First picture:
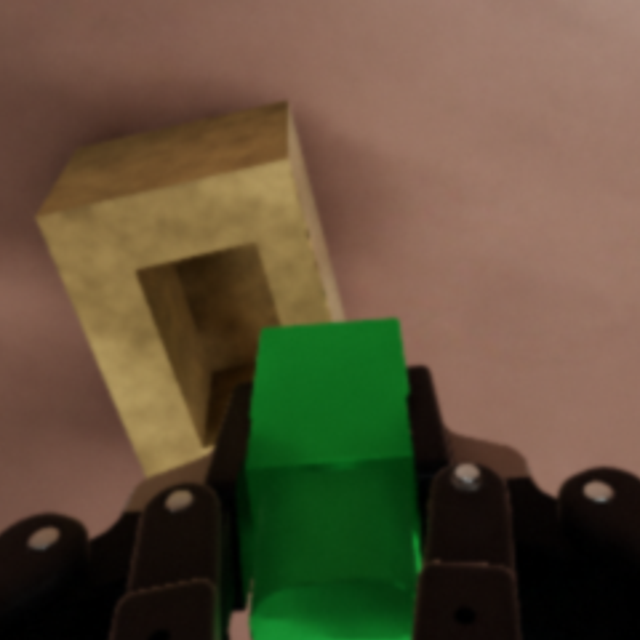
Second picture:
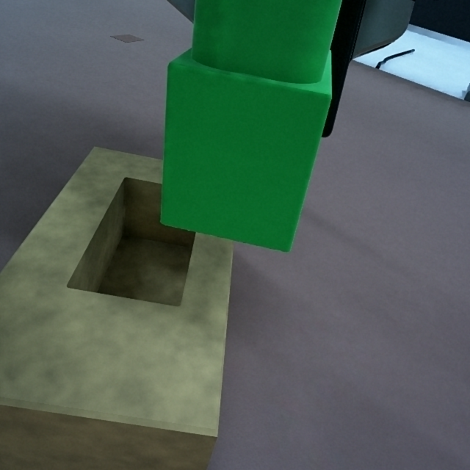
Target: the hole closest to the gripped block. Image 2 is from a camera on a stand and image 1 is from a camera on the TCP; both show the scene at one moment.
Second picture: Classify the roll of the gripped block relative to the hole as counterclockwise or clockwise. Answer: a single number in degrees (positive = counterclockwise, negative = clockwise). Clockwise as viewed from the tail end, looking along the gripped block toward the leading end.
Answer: -8.2
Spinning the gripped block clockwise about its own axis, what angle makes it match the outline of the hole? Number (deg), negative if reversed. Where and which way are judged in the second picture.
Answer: -8.2
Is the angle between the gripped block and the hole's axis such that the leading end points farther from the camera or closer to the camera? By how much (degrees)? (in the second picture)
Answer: closer, 1.8 degrees
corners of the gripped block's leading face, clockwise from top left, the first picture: [260, 327], [399, 316], [409, 521], [286, 531]
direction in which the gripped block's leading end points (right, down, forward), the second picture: [-0.14, 0.81, 0.57]
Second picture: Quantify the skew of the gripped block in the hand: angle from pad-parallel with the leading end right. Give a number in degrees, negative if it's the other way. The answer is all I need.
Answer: -0.5
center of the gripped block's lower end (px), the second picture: [245, 180]
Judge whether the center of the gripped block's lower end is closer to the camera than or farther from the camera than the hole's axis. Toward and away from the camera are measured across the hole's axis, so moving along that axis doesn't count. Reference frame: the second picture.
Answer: closer
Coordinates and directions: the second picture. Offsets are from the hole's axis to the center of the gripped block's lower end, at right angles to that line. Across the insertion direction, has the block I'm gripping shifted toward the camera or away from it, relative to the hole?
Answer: It has shifted toward the camera.
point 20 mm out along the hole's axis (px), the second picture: [152, 180]
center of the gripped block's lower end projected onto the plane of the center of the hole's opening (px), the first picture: [331, 342]
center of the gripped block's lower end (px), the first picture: [339, 430]
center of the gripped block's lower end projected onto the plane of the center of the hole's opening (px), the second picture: [227, 255]
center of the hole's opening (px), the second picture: [147, 230]
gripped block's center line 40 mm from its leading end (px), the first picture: [342, 605]
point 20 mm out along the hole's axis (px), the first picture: [221, 408]
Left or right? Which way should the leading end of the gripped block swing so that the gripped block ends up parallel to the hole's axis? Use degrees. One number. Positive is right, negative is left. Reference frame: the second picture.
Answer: -3.1
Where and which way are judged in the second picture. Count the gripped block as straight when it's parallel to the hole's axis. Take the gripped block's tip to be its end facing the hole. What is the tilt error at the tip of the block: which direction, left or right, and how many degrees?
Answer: Right, 3.1°
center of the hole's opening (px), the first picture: [227, 350]
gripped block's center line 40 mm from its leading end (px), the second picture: [271, 33]
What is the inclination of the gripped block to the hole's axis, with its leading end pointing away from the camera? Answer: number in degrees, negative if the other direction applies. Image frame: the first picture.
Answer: 0.8
